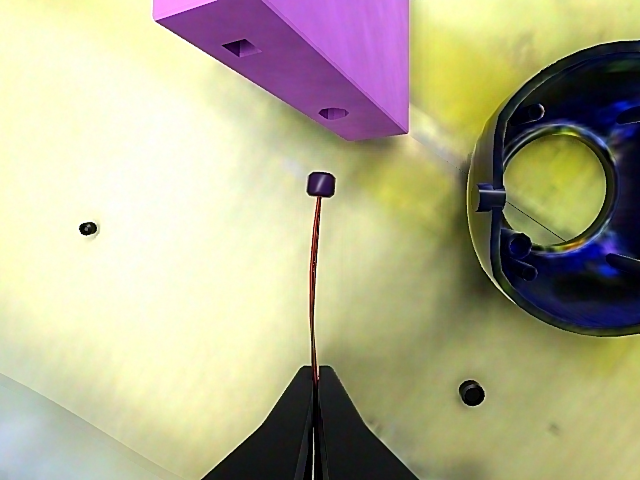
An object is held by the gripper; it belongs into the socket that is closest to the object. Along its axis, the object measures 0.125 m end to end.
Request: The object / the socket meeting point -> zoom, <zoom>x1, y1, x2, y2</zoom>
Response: <zoom>190, 40, 410, 260</zoom>
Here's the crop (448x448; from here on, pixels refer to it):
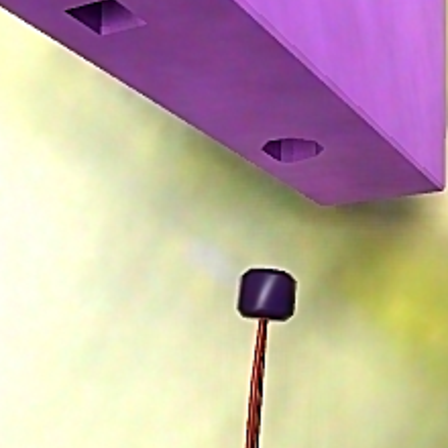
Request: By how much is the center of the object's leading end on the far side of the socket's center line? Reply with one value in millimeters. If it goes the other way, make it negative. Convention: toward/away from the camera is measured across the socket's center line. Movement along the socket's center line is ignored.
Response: -0.8
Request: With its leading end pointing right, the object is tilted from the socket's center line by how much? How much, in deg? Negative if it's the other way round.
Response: 3
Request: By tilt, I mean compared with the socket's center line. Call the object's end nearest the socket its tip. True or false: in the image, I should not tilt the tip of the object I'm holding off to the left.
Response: False
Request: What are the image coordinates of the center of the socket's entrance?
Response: (294, 150)
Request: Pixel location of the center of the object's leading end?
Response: (267, 271)
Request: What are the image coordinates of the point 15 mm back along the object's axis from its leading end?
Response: (258, 407)
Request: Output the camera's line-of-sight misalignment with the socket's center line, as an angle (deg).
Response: 71°
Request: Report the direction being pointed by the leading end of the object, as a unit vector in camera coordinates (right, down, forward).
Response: [0.07, -1.00, 0.00]
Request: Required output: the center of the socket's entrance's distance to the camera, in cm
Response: 10.7 cm
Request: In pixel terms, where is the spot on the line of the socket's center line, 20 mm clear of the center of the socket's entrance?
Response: (291, 328)
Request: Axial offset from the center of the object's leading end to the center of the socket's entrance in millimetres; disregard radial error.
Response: 13.9 mm
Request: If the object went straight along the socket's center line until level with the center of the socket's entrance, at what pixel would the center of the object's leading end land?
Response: (269, 147)
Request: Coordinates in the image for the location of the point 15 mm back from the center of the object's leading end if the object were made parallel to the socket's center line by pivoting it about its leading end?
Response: (265, 407)
